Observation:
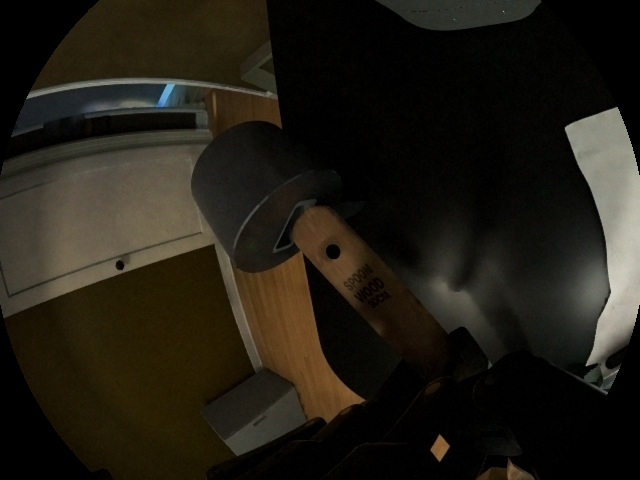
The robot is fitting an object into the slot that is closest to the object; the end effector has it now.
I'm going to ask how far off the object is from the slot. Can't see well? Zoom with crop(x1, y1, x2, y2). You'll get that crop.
crop(210, 60, 470, 320)
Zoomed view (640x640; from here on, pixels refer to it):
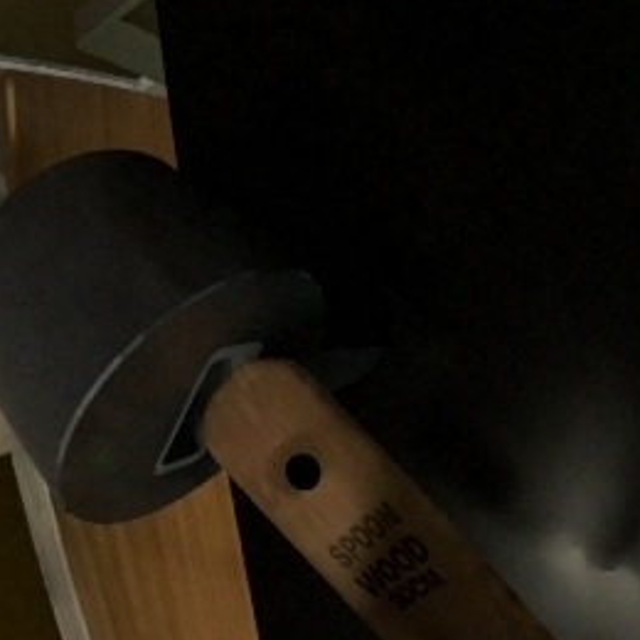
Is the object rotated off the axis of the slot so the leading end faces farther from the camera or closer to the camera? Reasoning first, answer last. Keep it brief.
If it were straight, the object would be seen about 64° from end-on
It's seen about 70° from end-on
Its rear end leans 70 - 64 = 6° farther from the camera, so its leading end points closer to the camera
So: closer
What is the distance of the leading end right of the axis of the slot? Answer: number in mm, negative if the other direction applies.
6.6
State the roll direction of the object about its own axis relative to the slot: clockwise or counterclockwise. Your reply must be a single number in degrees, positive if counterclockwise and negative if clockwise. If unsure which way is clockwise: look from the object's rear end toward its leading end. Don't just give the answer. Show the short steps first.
Across its leading end, its midline runs from [206, 409] to [252, 353]
Matched to the slot, that would run from [211, 408] to [246, 354]
So it's rolled about 16° clockwise
So: -16
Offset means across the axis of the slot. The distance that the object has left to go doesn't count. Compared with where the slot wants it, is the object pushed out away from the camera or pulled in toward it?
Pulled in
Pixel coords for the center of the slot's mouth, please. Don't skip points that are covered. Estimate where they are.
[205, 411]
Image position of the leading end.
[228, 382]
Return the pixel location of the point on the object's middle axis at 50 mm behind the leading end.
[428, 596]
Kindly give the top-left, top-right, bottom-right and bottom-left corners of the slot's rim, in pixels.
[212, 360], [257, 351], [200, 452], [158, 468]
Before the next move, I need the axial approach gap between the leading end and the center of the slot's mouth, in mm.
0.7 mm
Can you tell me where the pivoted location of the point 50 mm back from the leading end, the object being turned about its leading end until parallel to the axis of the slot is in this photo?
[434, 596]
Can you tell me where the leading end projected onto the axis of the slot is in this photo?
[208, 414]
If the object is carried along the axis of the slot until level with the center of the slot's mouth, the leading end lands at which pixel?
[225, 379]
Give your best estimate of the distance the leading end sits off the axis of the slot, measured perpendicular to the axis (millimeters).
7.8 mm
